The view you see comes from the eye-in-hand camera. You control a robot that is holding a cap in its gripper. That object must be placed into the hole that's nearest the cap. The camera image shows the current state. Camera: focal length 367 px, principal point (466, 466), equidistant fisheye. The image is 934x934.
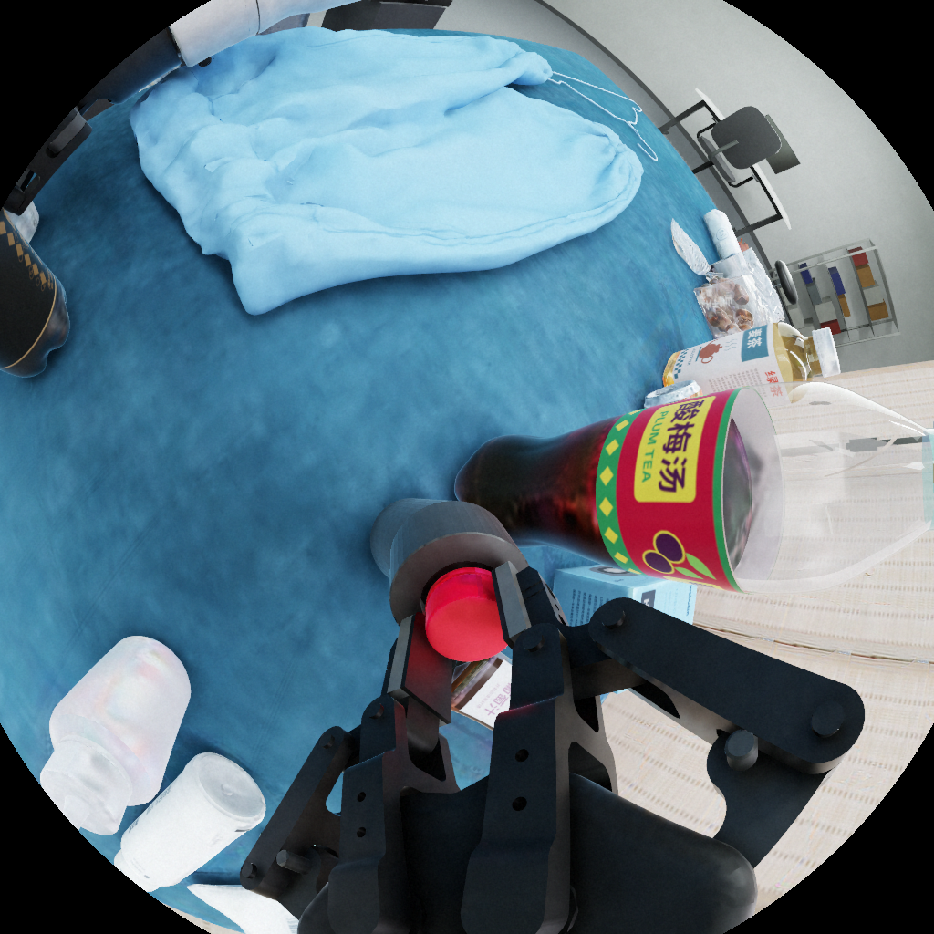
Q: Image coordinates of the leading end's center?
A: (469, 603)
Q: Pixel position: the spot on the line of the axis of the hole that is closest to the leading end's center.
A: (465, 603)
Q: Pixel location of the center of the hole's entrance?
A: (463, 598)
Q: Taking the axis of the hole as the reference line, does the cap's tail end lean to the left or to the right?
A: Left
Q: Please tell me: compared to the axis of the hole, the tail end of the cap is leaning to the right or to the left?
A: Left
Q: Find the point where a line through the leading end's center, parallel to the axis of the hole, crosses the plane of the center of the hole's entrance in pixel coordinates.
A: (467, 598)
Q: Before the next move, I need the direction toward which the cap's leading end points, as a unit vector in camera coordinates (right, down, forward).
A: [-0.05, -0.27, 0.96]
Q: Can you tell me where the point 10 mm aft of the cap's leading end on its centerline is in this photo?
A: (471, 620)
